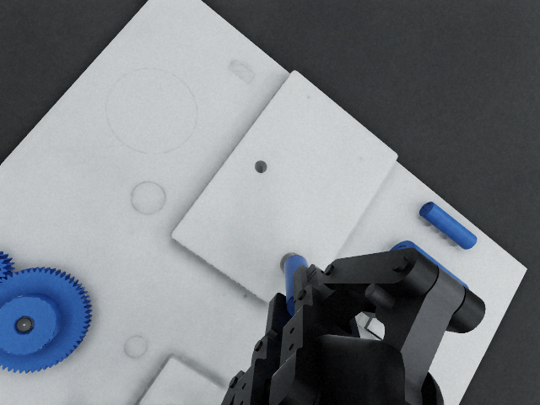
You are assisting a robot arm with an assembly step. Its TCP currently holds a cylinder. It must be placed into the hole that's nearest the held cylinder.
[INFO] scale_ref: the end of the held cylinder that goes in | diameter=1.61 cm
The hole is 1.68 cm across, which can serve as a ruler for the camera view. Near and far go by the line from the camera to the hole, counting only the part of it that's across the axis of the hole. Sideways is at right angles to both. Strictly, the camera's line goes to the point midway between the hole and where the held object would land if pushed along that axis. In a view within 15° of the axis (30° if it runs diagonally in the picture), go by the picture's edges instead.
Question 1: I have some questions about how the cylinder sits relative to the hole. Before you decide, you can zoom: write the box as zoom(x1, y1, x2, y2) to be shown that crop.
zoom(250, 210, 350, 310)
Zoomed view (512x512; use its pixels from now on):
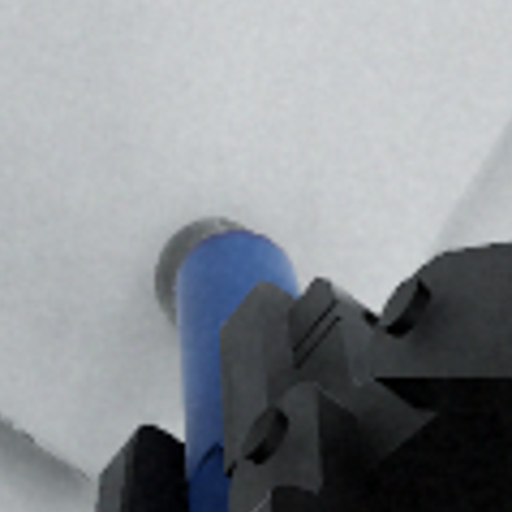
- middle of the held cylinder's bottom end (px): (235, 285)
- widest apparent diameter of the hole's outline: 122 px
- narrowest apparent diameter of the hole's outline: 114 px
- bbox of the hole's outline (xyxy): [156, 219, 270, 340]
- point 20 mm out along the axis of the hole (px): (259, 296)
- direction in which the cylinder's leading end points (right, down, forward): [0.00, -0.25, 0.97]
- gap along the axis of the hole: 16 mm
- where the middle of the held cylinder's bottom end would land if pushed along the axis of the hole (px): (200, 272)

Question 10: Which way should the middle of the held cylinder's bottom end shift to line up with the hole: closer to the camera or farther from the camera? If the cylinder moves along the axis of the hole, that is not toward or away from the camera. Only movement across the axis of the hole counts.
farther

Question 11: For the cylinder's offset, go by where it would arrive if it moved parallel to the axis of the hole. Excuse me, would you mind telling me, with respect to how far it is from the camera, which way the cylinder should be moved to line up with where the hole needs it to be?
Farther from the camera

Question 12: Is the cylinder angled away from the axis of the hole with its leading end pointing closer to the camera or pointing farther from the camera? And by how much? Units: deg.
Unclear from this view: somewhere between 8° closer and 20° farther. I'd look again from closer, or from another side.

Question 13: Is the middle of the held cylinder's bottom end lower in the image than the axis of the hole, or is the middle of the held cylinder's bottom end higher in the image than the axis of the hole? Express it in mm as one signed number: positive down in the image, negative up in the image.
0

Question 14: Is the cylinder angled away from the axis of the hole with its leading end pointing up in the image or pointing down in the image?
up
